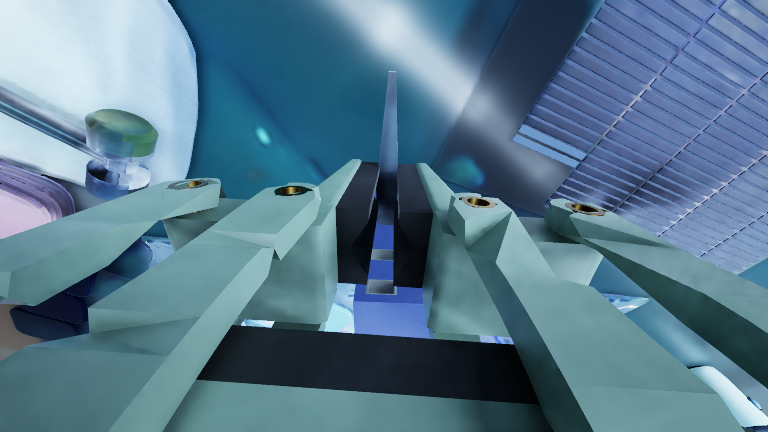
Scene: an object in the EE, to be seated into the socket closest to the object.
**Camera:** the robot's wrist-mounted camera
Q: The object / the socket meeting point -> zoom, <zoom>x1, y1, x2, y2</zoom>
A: <zoom>330, 150, 470, 290</zoom>
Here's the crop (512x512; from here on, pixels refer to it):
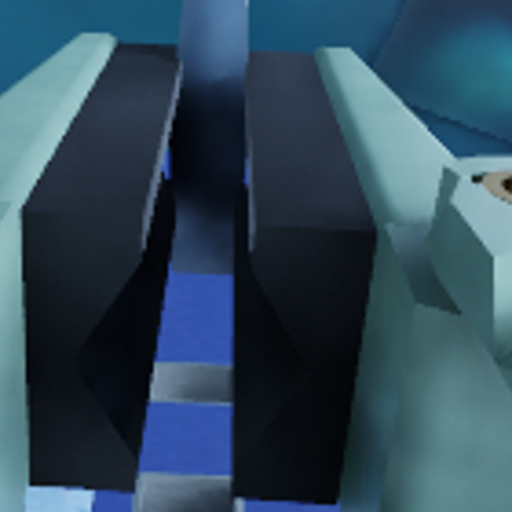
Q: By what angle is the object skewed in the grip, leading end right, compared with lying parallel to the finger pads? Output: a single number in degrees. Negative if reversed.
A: 1
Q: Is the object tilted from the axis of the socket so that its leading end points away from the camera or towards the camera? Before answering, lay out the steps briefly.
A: If it were straight, the object would be seen about 54° from end-on
It's seen about 49° from end-on
Its rear end leans 54 - 49 = 5° towards the camera, so its leading end points away from the camera
=> away
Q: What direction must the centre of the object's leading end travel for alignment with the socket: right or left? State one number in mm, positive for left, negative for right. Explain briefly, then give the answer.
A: Leading end at (203, 264), socket at (191, 382)
Gap along the axis ≈ 22.8 mm
Pushed straight in, it lands at (196, 393)
Its miss has a component of 4.9 px right
Scale that way ≈ 6.92 px/mm
Offset = 4.9 / 6.92 = 0.7 mm
=> 0.7
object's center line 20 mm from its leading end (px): (209, 131)
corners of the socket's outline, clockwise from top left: (151, 363), (232, 367), (233, 402), (148, 398)
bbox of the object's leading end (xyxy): [170, 253, 235, 276]
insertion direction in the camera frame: [-0.04, 0.83, 0.56]
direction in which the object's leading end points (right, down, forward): [-0.03, 0.78, 0.63]
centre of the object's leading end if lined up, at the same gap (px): (198, 254)
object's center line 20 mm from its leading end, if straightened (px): (210, 124)
